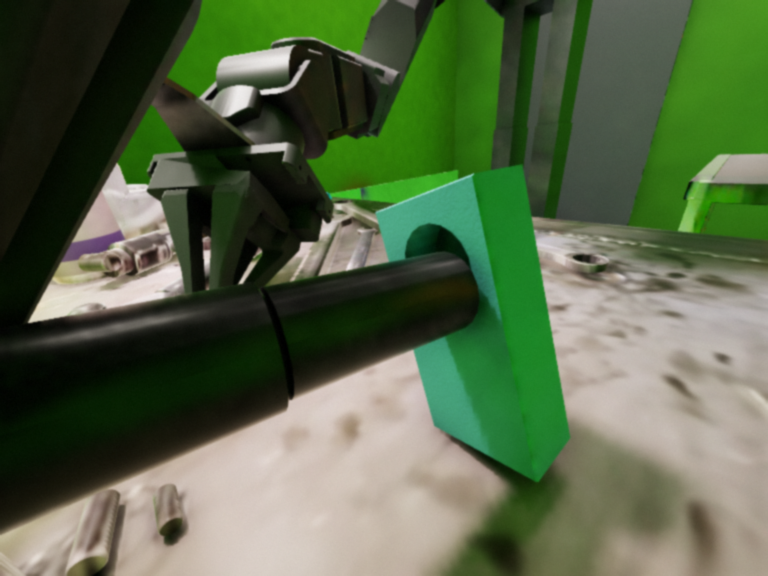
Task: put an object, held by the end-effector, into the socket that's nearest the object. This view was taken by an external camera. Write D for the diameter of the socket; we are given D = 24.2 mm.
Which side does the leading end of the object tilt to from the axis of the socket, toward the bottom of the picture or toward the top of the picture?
Down

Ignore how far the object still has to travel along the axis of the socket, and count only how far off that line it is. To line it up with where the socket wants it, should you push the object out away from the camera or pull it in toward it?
Push out
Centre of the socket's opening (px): (434, 267)
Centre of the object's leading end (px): (448, 290)
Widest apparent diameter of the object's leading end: 80 px
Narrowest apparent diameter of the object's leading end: 56 px
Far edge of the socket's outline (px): (410, 280)
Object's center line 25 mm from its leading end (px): (367, 315)
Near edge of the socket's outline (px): (466, 251)
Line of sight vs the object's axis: 46 degrees
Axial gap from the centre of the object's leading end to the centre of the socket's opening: 2 mm
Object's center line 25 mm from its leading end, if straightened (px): (372, 328)
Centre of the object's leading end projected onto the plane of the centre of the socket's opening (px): (453, 288)
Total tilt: 7 degrees
